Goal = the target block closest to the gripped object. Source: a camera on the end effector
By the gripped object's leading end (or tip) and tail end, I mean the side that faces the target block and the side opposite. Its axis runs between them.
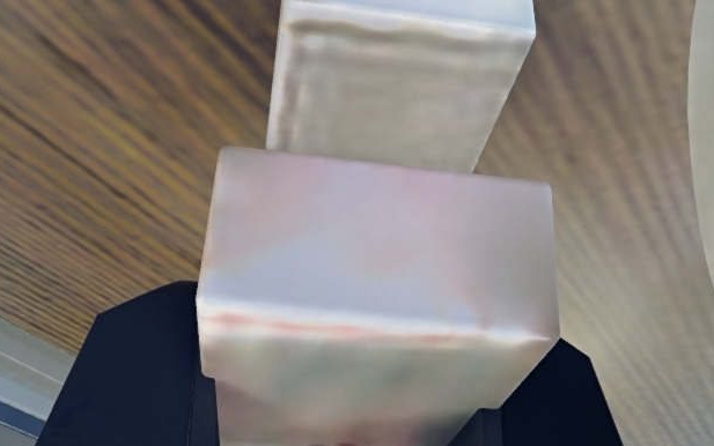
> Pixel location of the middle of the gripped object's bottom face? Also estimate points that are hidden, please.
(347, 301)
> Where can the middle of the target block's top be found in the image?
(388, 101)
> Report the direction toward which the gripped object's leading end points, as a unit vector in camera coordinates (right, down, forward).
[0.06, -0.87, 0.48]
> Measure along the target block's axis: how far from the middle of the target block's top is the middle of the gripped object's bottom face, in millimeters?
24.2 mm
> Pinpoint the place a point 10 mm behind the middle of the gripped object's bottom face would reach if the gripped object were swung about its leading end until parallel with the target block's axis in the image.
(344, 382)
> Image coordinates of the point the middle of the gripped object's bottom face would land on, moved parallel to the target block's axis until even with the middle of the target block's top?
(354, 136)
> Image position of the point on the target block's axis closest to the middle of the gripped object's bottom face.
(385, 271)
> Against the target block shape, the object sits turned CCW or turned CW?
CCW
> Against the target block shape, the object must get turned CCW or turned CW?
CW
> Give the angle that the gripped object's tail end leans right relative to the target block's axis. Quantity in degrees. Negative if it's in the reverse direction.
-1
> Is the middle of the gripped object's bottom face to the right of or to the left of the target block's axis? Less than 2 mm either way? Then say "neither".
left
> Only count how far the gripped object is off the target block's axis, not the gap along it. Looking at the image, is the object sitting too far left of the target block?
Yes
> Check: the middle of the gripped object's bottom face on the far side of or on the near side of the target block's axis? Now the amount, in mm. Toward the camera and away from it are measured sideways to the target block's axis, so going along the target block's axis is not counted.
7.0 mm to the far side
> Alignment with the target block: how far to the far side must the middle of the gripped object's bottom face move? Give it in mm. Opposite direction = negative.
-7.0
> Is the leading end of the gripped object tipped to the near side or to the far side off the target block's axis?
near side
